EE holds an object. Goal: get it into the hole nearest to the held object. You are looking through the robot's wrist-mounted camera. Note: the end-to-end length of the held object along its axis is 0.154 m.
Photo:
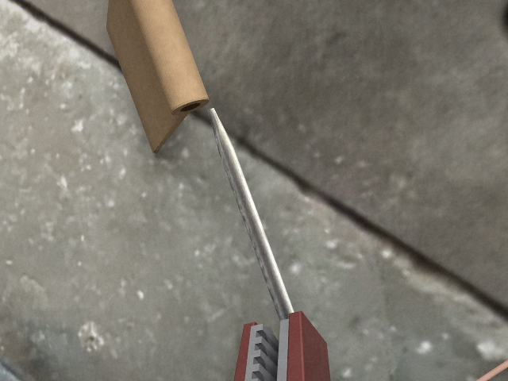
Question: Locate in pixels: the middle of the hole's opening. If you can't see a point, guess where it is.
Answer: (190,107)
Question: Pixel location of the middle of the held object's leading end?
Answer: (211,109)
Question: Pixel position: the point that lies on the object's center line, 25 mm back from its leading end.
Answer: (238,183)
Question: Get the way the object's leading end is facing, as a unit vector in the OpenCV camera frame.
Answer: [-0.35, -0.94, 0.00]
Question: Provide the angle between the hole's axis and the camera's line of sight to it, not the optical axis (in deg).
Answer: 77
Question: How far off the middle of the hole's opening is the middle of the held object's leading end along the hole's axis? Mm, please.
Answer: 1 mm
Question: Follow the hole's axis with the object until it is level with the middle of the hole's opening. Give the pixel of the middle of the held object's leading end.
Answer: (210,106)
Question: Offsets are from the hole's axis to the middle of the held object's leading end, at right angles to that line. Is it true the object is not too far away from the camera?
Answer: No
